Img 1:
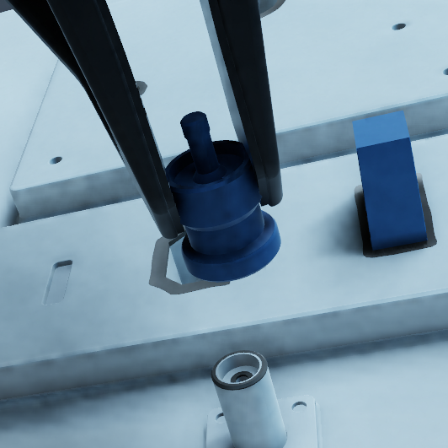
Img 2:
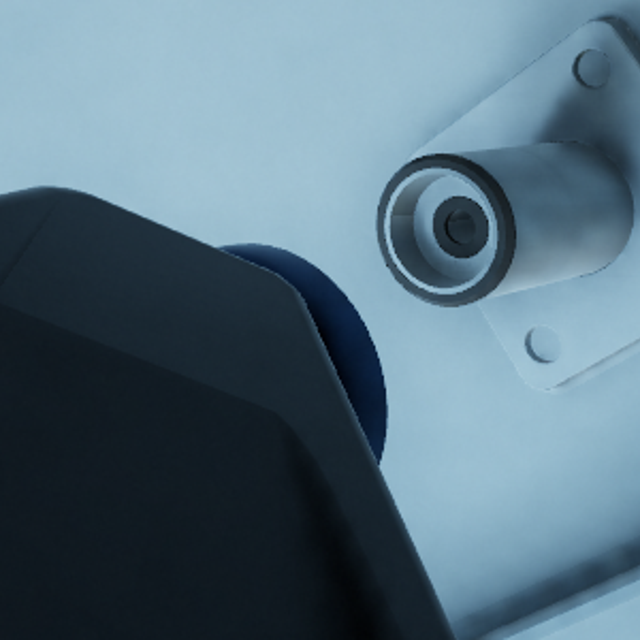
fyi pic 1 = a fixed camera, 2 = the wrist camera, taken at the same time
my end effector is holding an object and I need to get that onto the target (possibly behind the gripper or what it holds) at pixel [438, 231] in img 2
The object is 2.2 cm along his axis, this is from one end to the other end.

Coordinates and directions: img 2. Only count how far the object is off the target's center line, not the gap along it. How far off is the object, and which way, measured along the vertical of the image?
6 mm toward the bottom
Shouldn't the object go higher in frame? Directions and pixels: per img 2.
Yes
